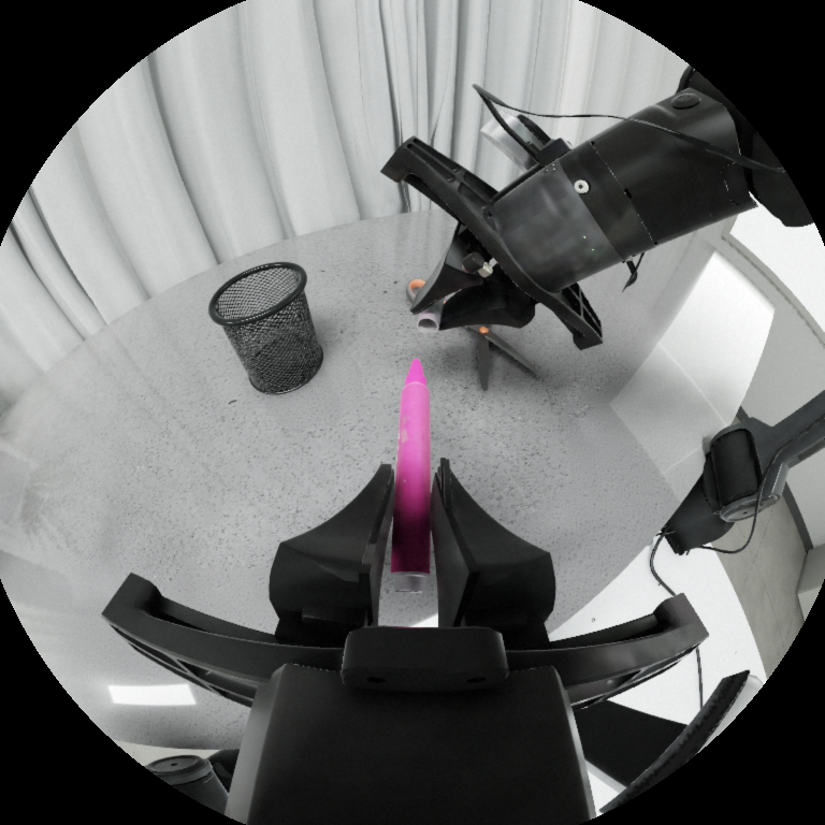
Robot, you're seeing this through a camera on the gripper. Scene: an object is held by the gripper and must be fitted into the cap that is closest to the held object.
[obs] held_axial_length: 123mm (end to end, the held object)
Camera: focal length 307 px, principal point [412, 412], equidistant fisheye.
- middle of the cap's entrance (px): [427, 325]
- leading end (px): [416, 359]
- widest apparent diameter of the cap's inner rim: 19 px
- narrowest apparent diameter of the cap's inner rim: 14 px
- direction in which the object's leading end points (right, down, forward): [0.03, -0.80, 0.61]
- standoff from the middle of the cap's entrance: 33.8 mm
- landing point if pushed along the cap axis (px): [425, 320]

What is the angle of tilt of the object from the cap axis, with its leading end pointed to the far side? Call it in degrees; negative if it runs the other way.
8

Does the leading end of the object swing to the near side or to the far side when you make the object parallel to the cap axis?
near side

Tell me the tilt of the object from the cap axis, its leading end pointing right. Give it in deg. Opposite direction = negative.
-8

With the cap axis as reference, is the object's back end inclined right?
yes

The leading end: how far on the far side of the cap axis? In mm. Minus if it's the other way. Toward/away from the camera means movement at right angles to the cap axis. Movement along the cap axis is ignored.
-4.0

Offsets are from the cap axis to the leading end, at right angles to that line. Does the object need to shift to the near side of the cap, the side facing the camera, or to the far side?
far
